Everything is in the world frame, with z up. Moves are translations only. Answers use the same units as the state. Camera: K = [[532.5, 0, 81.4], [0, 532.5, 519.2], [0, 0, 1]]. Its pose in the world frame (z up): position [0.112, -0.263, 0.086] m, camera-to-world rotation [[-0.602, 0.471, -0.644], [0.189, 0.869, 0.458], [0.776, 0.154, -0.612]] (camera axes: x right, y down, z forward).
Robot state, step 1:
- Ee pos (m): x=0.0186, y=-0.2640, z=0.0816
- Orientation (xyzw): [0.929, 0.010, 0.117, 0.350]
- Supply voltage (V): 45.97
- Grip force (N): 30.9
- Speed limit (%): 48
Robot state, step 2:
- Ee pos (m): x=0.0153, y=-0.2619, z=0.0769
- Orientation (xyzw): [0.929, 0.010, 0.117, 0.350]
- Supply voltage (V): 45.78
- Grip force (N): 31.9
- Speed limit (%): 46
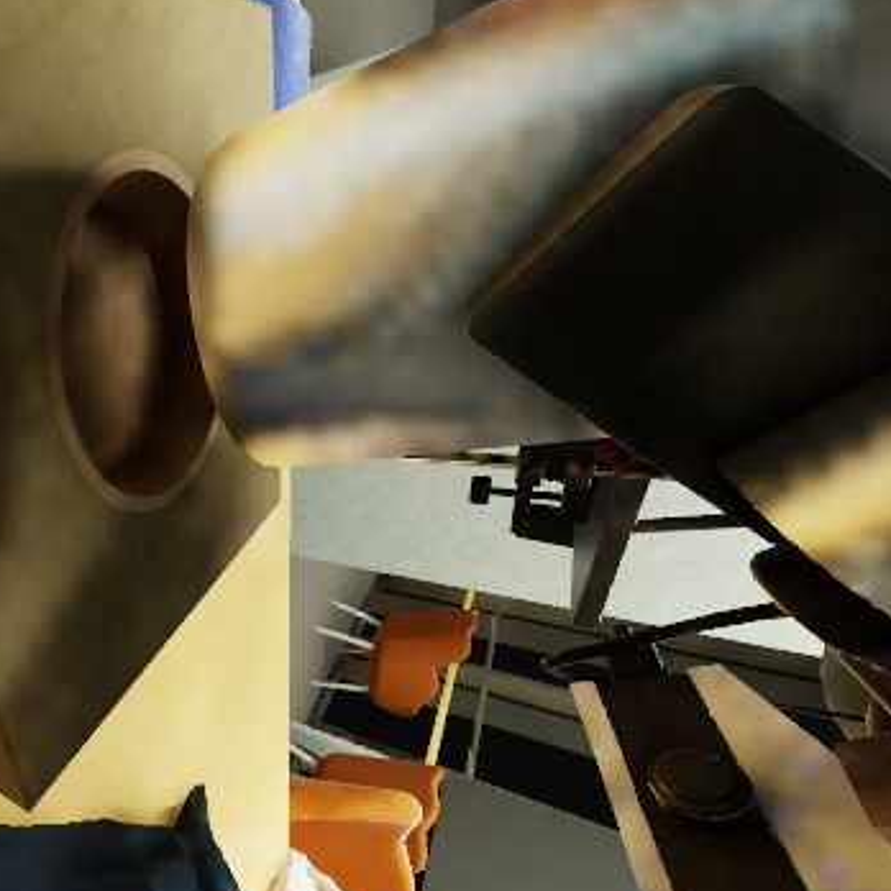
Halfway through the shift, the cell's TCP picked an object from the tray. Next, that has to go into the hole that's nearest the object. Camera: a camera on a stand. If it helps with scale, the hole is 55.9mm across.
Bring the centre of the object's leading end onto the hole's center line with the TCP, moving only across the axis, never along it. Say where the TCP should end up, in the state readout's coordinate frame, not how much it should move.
x=0.0220, y=-0.2597, z=0.0769

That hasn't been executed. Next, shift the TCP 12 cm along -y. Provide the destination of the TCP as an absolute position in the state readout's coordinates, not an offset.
x=0.0153, y=-0.3819, z=0.0769

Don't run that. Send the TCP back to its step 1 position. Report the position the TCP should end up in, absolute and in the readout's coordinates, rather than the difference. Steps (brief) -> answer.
Now at x=0.0153, y=-0.2619, z=0.0769
Move by x=0.0033, y=-0.0021, z=0.0047
x: 0.0153 + 0.0033 = 0.0186
y: -0.2619 - 0.0021 = -0.2640
z: 0.0769 + 0.0047 = 0.0816
Answer: x=0.0186, y=-0.2640, z=0.0816
